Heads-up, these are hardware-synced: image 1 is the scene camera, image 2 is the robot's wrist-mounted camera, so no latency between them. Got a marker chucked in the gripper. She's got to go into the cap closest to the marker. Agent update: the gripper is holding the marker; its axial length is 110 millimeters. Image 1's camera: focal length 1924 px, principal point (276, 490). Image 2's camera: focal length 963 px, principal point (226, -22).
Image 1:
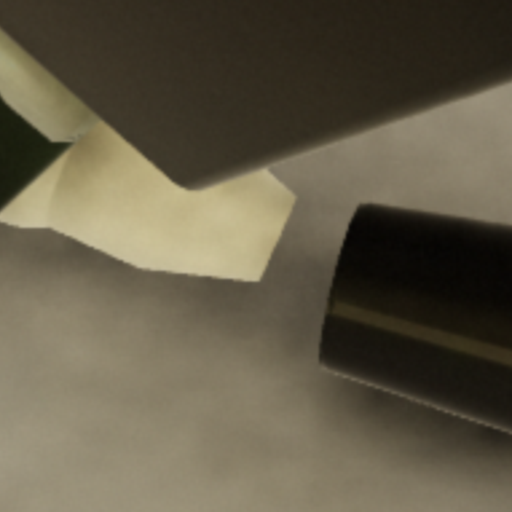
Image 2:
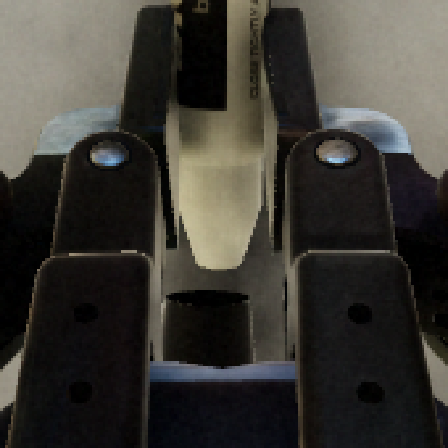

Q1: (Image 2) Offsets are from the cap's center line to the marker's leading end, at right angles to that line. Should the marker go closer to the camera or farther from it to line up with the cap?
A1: Farther
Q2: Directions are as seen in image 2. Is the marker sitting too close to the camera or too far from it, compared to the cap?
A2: Too close
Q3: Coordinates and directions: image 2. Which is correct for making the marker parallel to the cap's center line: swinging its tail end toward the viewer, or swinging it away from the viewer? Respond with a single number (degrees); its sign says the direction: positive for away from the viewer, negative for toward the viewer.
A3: 14
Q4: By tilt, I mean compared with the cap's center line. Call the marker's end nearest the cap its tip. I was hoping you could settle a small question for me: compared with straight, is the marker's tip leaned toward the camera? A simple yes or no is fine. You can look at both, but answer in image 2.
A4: No
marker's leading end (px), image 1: (277, 239)
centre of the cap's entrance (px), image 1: (345, 286)
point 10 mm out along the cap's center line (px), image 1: (235, 259)
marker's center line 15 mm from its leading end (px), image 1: (120, 167)
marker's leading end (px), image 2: (219, 260)
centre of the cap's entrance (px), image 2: (207, 299)
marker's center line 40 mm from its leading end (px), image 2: (221, 31)
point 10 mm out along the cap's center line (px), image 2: (208, 240)
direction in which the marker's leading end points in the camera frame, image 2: [-0.01, 0.99, 0.10]
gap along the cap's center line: 7 mm
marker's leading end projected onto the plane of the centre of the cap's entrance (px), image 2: (218, 301)
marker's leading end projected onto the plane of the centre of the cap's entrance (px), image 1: (353, 258)
